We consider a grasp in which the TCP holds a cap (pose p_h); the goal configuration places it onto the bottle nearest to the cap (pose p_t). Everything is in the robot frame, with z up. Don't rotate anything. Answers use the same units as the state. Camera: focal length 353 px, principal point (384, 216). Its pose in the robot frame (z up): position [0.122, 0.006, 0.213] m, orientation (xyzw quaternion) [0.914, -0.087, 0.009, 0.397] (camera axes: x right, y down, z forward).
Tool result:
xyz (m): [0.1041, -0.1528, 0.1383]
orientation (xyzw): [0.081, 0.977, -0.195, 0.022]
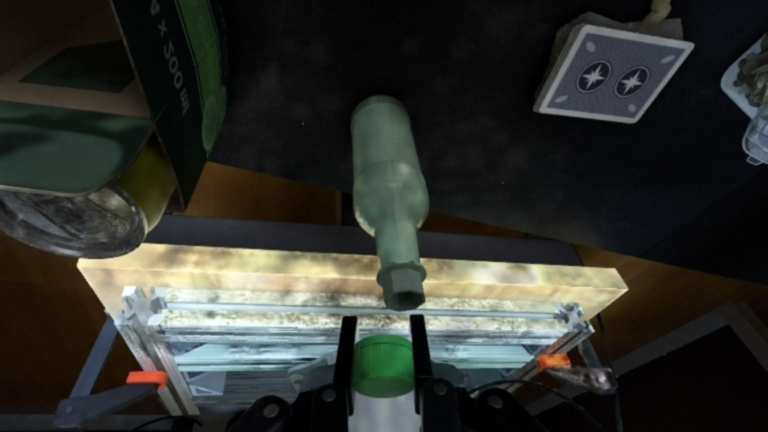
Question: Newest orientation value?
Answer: [0.081, 0.977, -0.195, 0.022]
